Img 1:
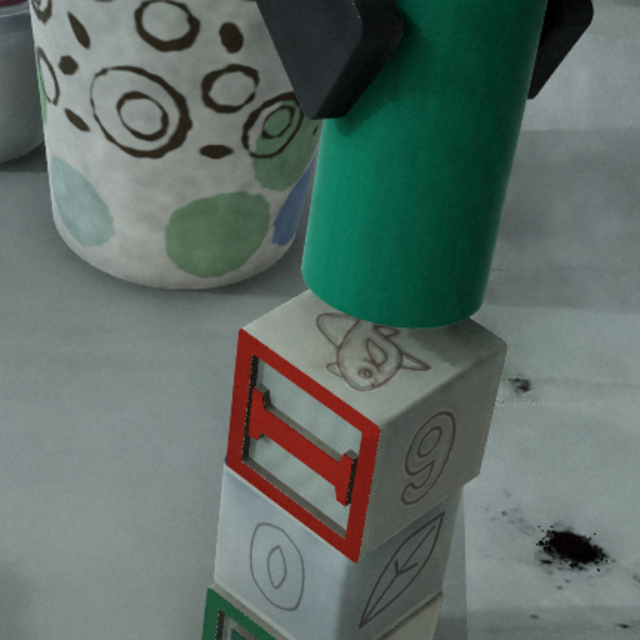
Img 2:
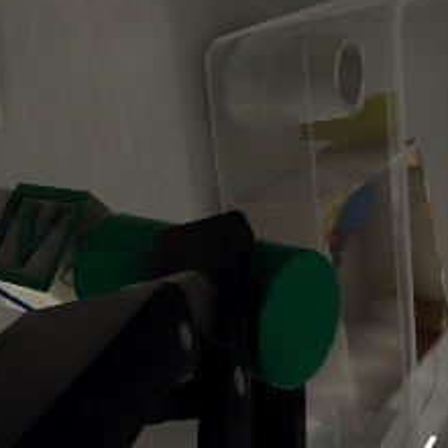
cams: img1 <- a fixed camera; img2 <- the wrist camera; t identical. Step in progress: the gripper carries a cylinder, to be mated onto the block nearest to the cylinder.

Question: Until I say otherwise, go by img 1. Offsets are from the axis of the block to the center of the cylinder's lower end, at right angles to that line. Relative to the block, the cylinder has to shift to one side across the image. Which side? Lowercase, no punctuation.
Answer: left

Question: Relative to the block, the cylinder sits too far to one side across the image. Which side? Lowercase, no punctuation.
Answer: right

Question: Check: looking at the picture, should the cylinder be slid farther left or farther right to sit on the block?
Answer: Farther left

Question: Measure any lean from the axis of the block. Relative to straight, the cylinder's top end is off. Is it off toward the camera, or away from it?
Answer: away

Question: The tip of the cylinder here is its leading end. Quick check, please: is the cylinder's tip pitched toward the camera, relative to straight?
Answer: Yes

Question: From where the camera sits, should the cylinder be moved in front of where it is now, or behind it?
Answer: in front
